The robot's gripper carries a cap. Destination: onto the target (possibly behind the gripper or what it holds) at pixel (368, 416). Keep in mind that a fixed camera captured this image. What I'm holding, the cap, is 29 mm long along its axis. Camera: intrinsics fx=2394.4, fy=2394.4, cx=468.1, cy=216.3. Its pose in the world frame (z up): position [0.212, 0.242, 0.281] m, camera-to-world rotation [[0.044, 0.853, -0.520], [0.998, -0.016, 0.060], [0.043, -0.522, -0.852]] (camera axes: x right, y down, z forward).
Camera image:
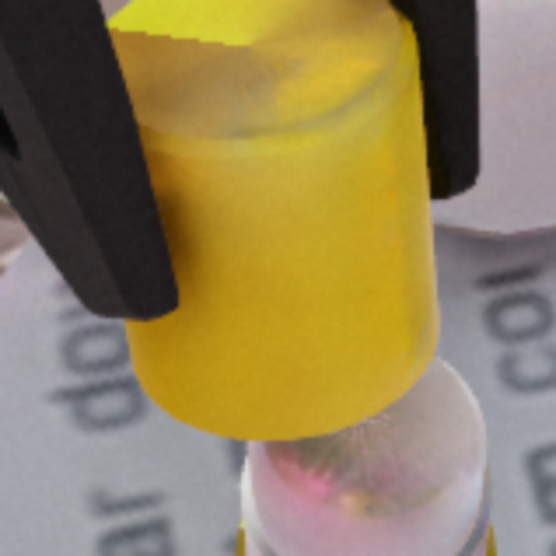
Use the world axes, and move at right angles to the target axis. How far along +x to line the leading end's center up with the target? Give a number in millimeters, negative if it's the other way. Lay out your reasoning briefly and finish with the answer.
Move right ≈ 6.9 mm, along [0.00, 1.00, 0.00]
Move farther from the camera ≈ -4.2 mm, along [-1.00, 0.00, 0.00]
x: 6.9 × 0.0 + -4.2 × -1.0 = 4.2 mm
Answer: 4.2

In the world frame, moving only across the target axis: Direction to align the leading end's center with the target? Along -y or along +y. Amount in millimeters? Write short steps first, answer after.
Move right ≈ 6.9 mm, along [0.00, 1.00, 0.00]
Move farther from the camera ≈ -4.2 mm, along [-1.00, 0.00, 0.00]
y: 6.9 × 1.0 + -4.2 × 0.0 = 6.9 mm
Answer: +y, 6.9 mm

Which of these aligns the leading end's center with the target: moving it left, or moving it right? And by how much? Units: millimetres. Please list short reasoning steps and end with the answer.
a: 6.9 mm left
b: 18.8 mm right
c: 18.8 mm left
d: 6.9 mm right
Leading end at (285, 334), target at (368, 416)
Gap along the axis ≈ 7.2 mm
Pushed straight on, it lands at (287, 374)
Its miss has a component of 80.2 px left
Scale that way ≈ 11.69 px/mm
Offset = 80.2 / 11.69 = 6.9 mm
Answer: d

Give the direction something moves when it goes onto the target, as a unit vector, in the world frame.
[0.00, 0.00, -1.00]

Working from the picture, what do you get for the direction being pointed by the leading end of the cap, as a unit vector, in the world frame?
[0.35, 0.08, -0.93]

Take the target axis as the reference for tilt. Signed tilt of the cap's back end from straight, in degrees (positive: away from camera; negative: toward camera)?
+21°

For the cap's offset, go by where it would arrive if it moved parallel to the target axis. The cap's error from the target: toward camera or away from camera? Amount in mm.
Away from camera, 4.2 mm.

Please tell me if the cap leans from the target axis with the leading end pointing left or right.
right

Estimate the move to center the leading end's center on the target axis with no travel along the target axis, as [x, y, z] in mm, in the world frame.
[4.2, 6.9, 0.0]
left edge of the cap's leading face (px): (131, 346)
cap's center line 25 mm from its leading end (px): (252, 89)
